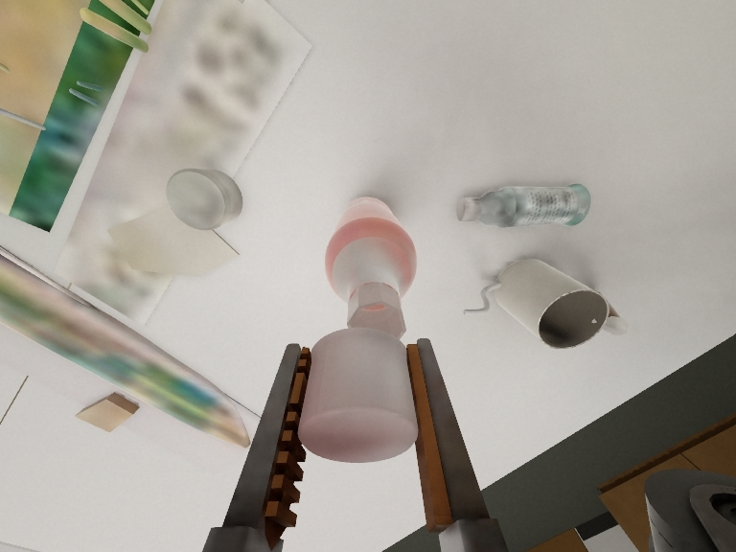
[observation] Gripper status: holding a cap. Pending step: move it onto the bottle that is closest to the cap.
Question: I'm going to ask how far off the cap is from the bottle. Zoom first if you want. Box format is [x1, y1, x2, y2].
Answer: [270, 240, 500, 470]
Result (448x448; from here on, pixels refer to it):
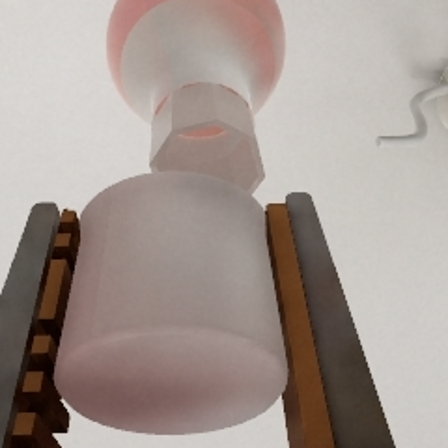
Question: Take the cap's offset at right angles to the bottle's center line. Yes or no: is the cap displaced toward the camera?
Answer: Yes
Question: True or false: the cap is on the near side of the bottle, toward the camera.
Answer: True
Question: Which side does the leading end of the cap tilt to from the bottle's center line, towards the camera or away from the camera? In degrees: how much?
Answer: 12° towards
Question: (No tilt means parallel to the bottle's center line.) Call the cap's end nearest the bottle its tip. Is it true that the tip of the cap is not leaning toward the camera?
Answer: No
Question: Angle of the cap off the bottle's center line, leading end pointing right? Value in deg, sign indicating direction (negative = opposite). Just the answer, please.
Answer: 1
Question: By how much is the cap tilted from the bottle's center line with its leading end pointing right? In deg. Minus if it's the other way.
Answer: 1
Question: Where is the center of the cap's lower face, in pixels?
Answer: (174, 238)
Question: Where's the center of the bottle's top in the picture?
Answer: (207, 170)
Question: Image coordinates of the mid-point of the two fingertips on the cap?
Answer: (173, 230)
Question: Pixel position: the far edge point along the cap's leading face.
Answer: (179, 292)
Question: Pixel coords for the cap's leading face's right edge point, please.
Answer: (270, 235)
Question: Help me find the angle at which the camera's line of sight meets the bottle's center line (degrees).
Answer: 34
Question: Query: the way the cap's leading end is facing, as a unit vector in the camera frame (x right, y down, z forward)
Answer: [-0.01, -0.57, 0.82]
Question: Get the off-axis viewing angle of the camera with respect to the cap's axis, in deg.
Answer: 54
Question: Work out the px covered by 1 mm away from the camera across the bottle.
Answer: 4.0
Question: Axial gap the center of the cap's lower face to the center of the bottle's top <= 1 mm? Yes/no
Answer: no
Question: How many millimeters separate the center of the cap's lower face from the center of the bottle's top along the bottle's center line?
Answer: 22.2 mm
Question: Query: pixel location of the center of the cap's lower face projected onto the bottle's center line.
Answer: (216, 247)
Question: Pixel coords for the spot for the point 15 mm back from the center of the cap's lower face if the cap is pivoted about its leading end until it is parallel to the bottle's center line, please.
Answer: (174, 317)
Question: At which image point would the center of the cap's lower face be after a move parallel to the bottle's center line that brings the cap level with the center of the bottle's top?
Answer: (174, 162)
